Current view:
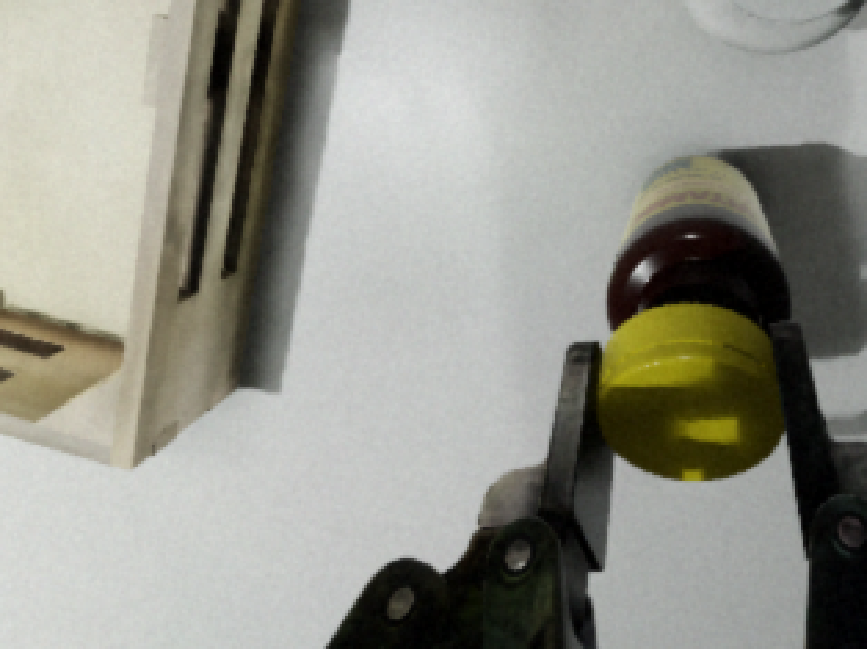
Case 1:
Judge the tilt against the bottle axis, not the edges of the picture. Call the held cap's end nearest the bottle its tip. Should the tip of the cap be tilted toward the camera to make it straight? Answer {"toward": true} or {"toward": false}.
{"toward": false}

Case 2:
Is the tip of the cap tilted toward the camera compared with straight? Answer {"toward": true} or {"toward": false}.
{"toward": true}

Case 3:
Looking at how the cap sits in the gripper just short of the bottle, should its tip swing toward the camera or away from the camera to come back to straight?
Its tip should swing 19.4° away from the camera.

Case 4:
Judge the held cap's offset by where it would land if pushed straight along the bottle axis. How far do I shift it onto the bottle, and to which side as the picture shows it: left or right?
2 mm to the right
